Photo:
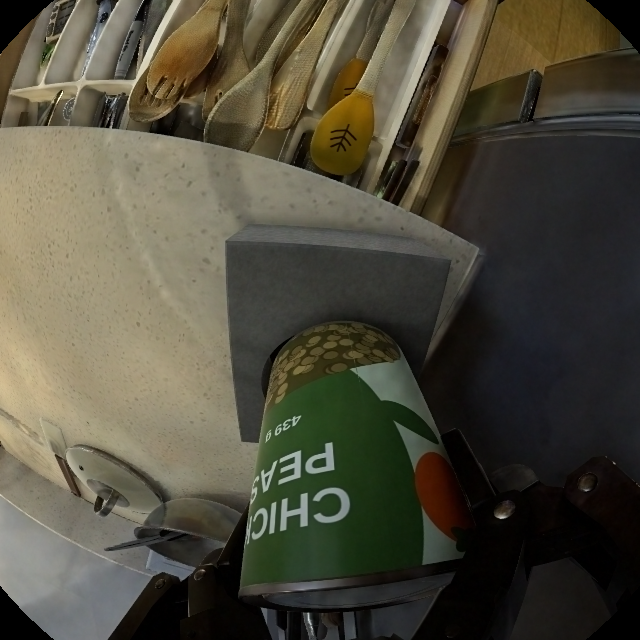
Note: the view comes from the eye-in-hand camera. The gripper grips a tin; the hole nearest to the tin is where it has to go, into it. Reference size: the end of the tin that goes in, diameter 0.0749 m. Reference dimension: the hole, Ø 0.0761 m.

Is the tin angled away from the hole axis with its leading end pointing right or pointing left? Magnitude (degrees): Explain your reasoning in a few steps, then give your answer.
Leading end at (339, 380)
50 mm back along its center line: (349, 455)
If it were straight, that would be at (351, 454)
The difference has a component of 2.8 px left
At about 2.41 px/mm, that's 2.8 / 2.41 = 1.2 mm
Its rear end leans asin(1.2 / 50) = 1° that way, so its leading end points right
Final answer: Right, 1°

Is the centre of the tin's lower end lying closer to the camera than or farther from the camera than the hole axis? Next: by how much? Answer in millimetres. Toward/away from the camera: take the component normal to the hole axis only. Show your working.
Leading end at (339, 380), hole at (328, 386)
Gap along the axis ≈ 2.6 mm
Pushed straight in, it lands at (339, 377)
Its miss has a component of 6.7 px closer to the camera
Scale that way ≈ 1.37 px/mm
Offset = 6.7 / 1.37 = 4.9 mm
Final answer: Closer, 4.9 mm

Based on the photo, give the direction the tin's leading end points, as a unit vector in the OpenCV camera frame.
[-0.03, -0.46, 0.89]

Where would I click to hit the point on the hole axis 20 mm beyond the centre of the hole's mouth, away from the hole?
(331, 410)

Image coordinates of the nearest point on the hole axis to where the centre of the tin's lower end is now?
(329, 389)
